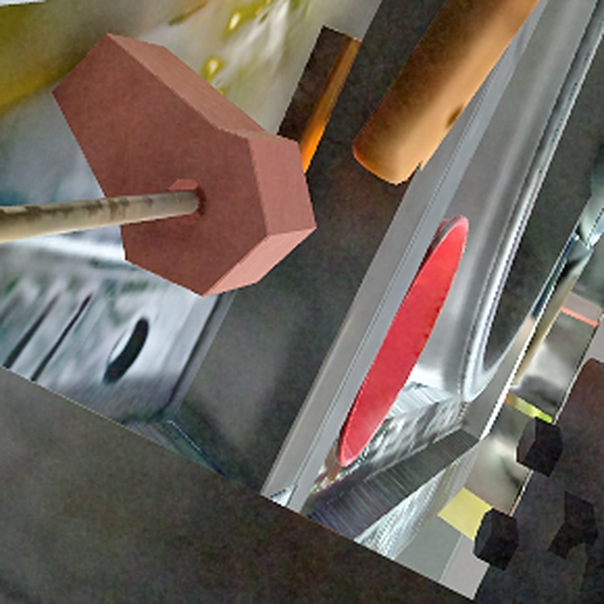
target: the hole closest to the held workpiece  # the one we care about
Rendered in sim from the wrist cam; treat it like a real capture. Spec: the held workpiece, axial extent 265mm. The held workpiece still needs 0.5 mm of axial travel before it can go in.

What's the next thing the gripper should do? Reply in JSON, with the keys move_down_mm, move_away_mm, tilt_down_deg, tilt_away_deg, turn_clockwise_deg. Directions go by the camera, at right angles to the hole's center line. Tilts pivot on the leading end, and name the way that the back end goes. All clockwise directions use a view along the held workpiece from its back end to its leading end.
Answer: {"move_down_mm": -0.1, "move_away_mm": 1.6, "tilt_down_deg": -1, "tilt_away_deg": -1, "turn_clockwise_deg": 0}
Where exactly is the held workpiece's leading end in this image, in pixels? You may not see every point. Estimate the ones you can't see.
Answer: (190, 201)
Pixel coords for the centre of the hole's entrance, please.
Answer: (185, 201)
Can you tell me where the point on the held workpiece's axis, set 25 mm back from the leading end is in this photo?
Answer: (132, 208)
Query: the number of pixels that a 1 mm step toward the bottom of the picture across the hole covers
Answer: 4.8
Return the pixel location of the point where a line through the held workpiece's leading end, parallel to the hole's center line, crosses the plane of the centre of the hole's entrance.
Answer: (191, 201)
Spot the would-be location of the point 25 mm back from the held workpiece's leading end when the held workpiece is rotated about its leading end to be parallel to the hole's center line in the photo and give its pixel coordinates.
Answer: (133, 206)
